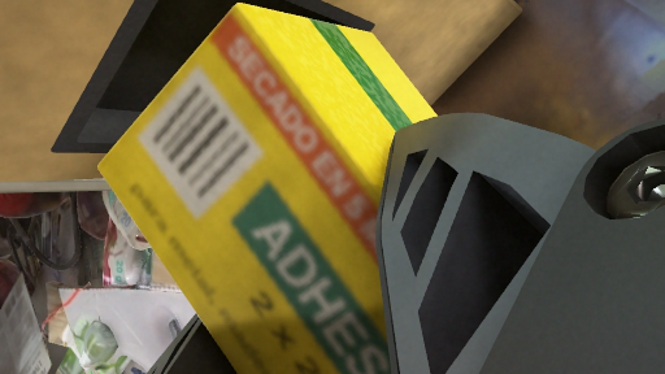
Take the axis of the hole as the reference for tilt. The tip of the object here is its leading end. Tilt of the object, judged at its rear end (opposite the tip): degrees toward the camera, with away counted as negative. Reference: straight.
-12.0°

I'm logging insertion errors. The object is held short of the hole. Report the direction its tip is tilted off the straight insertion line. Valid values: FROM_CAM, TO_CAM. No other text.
TO_CAM

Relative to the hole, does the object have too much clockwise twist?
Yes.

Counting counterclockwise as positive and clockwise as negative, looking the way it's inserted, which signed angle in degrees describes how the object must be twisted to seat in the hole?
1.5°

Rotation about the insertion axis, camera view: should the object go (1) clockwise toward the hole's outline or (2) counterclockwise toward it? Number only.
2

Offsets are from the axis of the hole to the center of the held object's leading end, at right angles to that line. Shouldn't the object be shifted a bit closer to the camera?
No

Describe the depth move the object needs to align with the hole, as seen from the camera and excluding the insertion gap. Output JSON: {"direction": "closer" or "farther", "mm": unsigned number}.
{"direction": "farther", "mm": 4.5}

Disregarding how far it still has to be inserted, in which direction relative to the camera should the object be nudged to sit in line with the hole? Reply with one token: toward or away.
away
